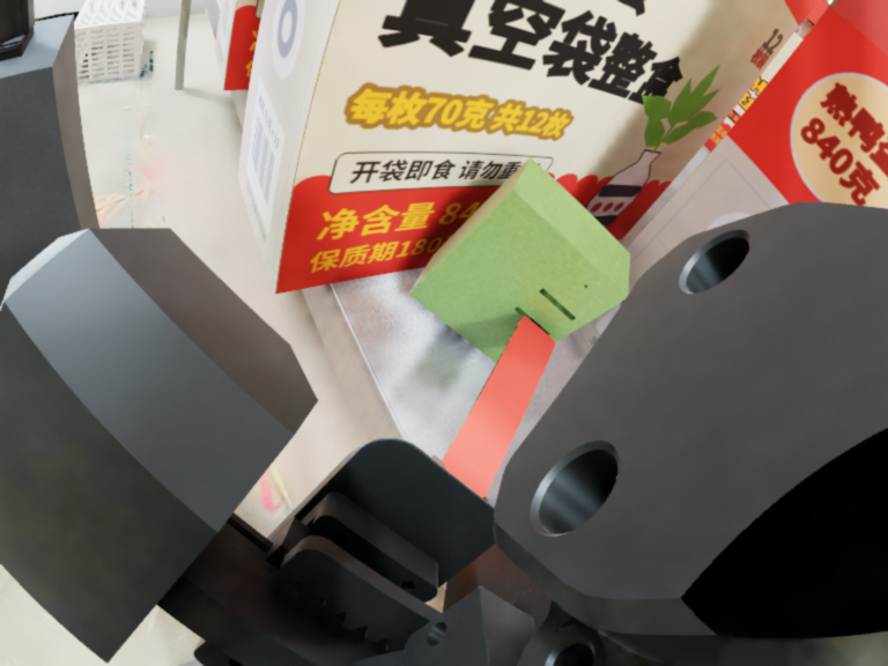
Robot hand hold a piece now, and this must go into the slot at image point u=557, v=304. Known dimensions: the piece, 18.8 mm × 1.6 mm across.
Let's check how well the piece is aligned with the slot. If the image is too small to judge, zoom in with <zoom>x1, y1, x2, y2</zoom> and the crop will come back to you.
<zoom>440, 240, 690, 490</zoom>
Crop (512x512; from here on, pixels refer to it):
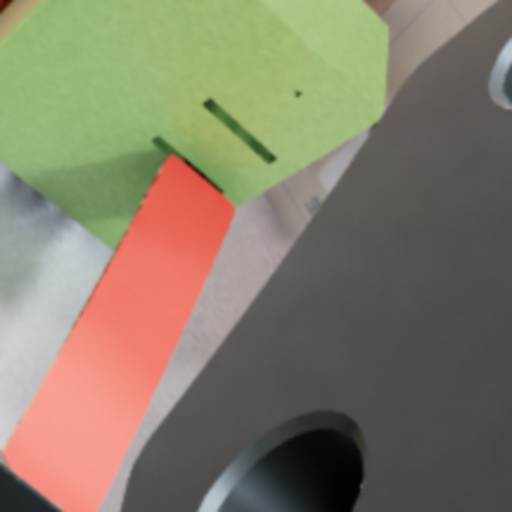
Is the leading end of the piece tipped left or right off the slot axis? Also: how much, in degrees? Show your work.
Leading end at (202, 181)
50 mm back along its center line: (113, 360)
If it were straight, that would be at (143, 373)
The difference has a component of 31.8 px left
At about 5.67 px/mm, that's 31.8 / 5.67 = 5.6 mm
Its rear end leans asin(5.6 / 50) = 6° that way, so its leading end points right
Answer: 6° right
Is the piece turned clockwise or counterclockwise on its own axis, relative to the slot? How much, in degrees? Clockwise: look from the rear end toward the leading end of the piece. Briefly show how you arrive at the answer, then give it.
Across its leading end, its midline runs from (169, 153) to (234, 209)
Matched to the slot, that would run from (172, 151) to (232, 210)
So it's rolled about 6° counterclockwise
Answer: 6° counterclockwise
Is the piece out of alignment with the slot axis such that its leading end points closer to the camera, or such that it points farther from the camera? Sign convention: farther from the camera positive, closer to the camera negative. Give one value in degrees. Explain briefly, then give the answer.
Leading end at (202, 181)
50 mm back along its center line: (113, 360)
If it were straight, that would be at (143, 373)
The difference has a component of 1.5 px closer to the camera
At about 3.14 px/mm, that's 1.5 / 3.14 = 0.5 mm
Its rear end leans asin(0.5 / 50) = 1° that way, so its leading end points farther from the camera
Answer: 1
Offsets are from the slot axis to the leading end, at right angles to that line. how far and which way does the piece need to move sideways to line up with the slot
4.7 mm right
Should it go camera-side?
Yes.
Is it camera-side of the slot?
No.
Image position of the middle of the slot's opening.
(240, 131)
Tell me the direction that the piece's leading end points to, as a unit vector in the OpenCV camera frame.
[0.45, -0.63, 0.63]
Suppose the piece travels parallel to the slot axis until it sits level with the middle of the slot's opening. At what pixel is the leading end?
(206, 169)
